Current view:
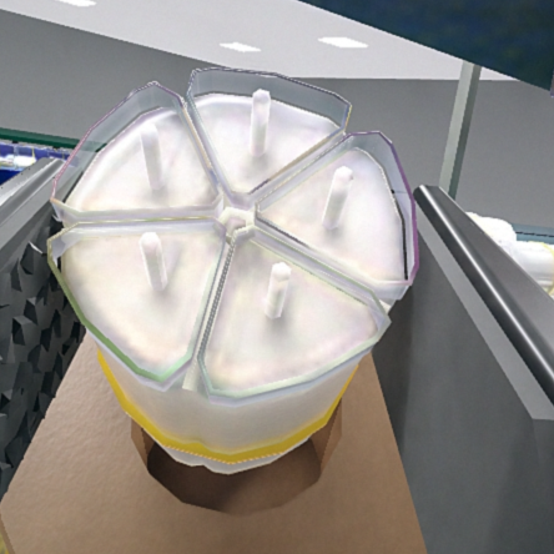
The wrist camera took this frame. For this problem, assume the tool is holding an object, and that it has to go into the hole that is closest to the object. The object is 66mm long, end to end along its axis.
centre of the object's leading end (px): [229, 367]
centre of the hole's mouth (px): [236, 405]
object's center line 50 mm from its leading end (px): [234, 247]
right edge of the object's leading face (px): [331, 370]
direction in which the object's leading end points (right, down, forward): [-0.04, 0.45, 0.89]
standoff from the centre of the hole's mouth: 15.4 mm
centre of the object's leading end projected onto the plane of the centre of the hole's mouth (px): [228, 403]
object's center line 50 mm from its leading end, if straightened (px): [233, 176]

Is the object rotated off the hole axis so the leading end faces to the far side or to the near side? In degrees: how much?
far side, 12.4 degrees

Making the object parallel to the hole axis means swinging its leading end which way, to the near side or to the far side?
near side

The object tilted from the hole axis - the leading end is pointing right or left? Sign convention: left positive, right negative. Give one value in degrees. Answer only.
0.5

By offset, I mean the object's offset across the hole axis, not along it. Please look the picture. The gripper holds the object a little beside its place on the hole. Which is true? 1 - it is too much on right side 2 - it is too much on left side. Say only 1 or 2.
2
